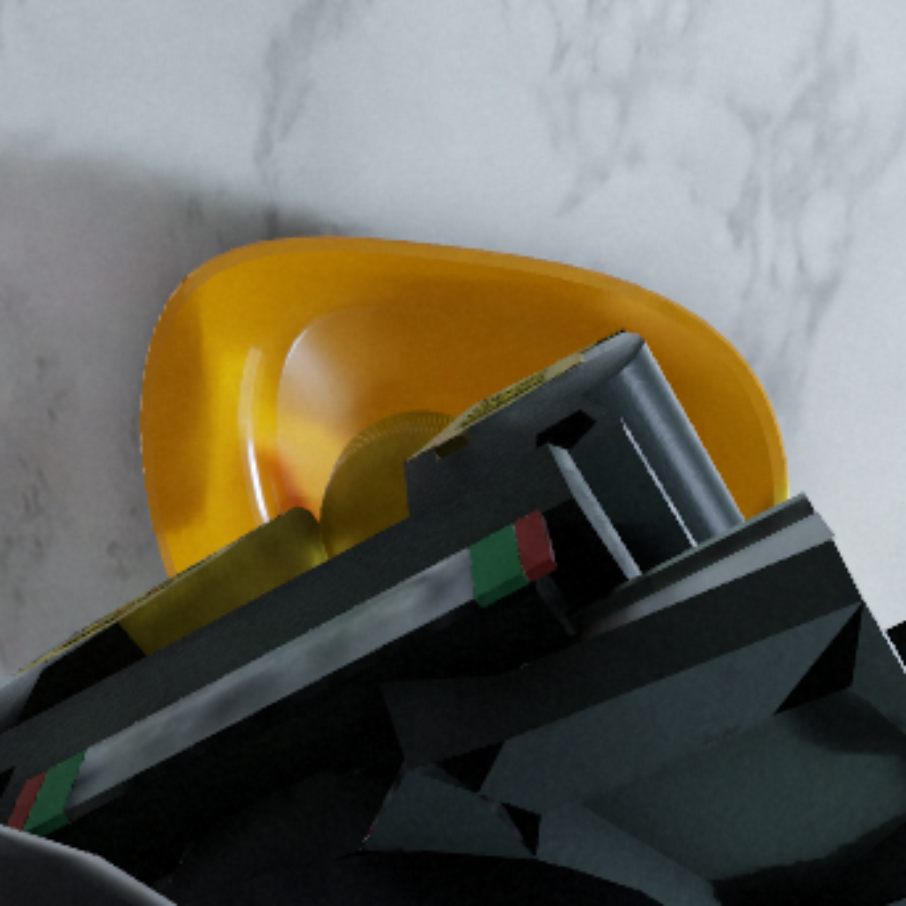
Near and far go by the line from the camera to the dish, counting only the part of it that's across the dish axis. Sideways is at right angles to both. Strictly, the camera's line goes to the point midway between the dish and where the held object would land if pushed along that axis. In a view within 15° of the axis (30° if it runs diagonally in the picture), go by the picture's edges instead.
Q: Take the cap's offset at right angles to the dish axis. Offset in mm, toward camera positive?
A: 5.8 mm

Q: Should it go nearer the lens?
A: No

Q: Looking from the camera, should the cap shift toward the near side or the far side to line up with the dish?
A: Far side

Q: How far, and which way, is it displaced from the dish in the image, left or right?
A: 3.7 mm left

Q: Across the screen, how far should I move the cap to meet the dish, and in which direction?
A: 3.7 mm to the right

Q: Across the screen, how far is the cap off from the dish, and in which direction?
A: 3.7 mm to the left

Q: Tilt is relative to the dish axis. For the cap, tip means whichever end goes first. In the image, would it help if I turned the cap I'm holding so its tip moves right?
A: Yes
